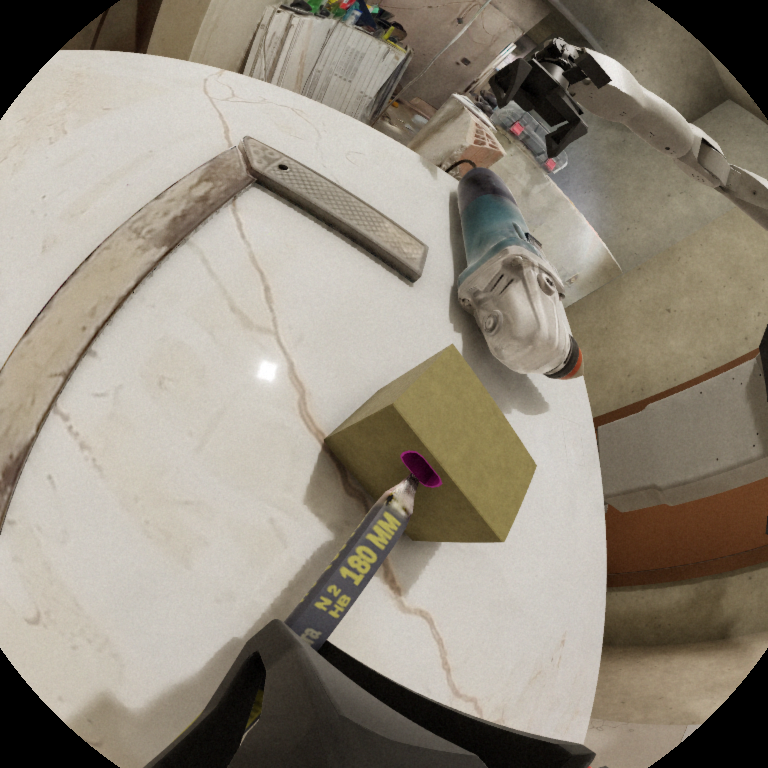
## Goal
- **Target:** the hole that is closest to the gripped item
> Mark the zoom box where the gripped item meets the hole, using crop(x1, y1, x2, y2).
crop(300, 430, 450, 580)
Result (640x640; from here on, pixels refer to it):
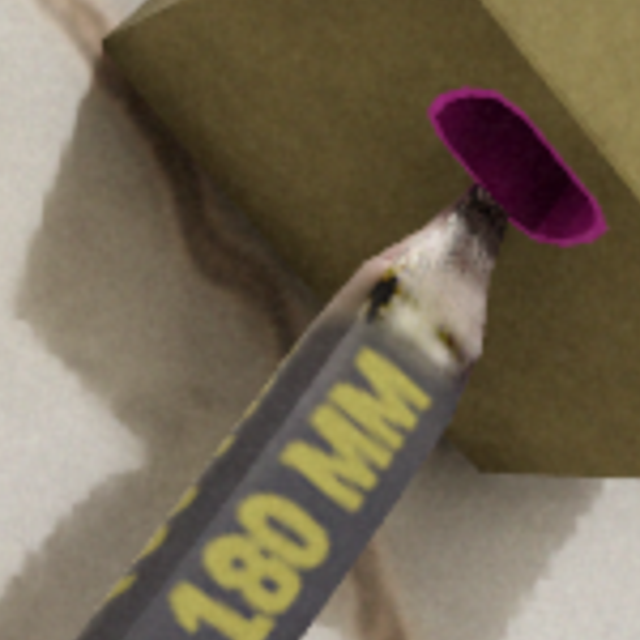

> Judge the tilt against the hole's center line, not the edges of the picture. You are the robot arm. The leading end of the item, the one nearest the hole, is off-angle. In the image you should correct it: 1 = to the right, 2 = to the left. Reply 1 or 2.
1

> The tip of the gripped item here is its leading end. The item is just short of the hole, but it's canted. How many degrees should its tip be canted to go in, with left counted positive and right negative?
-4°

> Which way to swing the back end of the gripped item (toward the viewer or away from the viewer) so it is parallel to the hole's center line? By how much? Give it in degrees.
2° toward

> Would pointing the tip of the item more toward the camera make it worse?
Yes

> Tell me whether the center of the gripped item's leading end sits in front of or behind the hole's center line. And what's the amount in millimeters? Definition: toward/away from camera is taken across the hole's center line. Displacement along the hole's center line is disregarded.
4 mm behind

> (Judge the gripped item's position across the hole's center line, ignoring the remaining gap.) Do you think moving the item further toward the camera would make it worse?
No

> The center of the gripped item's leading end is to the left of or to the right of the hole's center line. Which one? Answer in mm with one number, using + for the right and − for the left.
0

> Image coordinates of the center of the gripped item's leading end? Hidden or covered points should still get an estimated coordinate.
x=491, y=200

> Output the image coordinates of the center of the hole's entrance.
x=516, y=169

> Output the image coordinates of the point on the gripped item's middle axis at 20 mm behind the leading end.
x=368, y=384

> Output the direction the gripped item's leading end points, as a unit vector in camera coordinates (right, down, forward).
[0.53, -0.57, 0.63]

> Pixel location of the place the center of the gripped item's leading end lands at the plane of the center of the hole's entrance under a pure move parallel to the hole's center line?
x=500, y=188
